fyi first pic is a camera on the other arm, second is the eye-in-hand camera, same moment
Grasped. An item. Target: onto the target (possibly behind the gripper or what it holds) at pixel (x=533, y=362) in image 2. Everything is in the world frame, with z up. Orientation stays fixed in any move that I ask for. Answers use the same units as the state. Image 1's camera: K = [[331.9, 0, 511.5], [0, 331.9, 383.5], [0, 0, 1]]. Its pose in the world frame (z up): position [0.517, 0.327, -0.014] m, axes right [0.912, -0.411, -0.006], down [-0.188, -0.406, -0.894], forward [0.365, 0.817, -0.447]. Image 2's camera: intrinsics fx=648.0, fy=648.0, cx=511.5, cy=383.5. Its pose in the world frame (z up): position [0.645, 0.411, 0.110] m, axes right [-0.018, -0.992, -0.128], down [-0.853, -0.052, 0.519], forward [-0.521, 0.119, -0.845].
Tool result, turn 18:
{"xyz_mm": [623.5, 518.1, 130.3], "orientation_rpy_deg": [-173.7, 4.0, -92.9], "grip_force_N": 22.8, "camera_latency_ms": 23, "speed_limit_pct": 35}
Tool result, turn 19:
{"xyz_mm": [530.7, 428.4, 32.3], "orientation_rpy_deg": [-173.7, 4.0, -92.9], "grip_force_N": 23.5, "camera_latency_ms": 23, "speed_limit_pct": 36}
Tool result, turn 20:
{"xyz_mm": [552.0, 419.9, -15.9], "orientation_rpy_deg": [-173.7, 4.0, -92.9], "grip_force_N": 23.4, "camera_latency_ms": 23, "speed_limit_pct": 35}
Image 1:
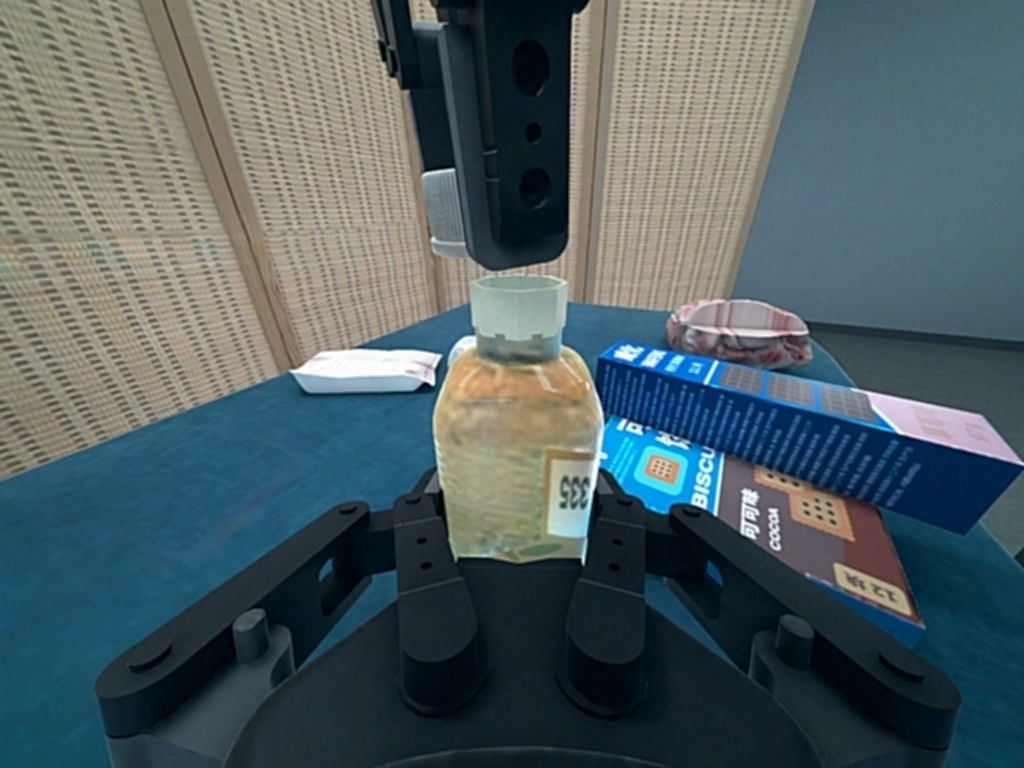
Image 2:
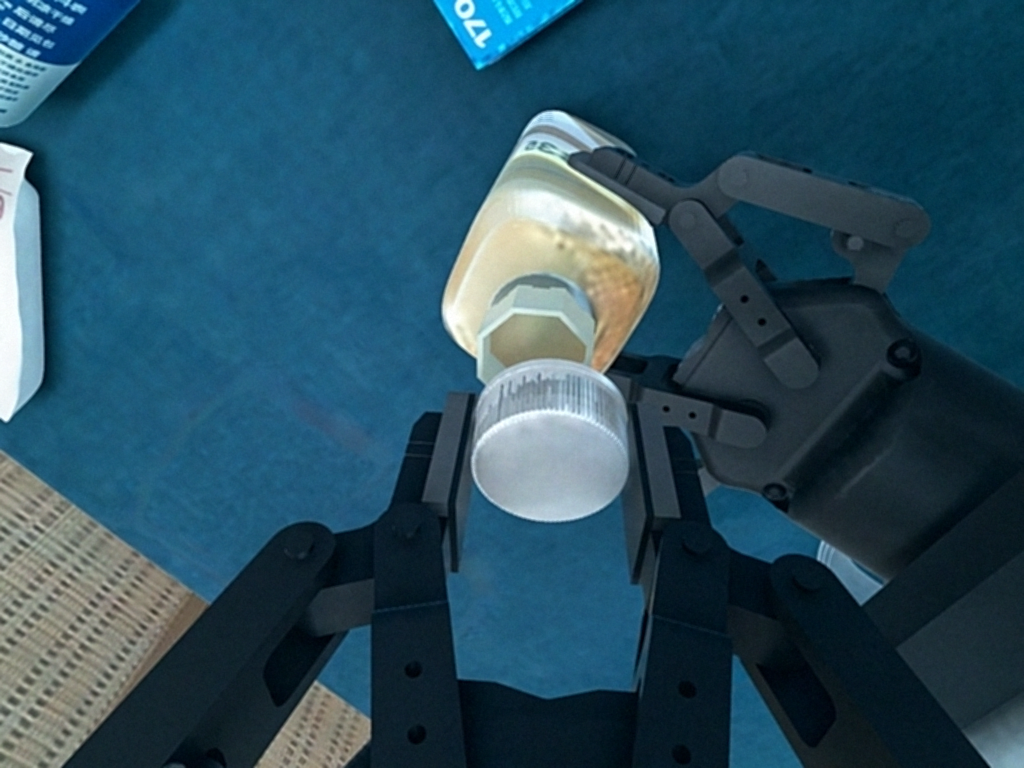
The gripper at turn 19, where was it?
[530.7, 428.4, 32.3]
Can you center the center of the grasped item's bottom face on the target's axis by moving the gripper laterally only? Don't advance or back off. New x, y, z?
[561.0, 425.5, -15.9]
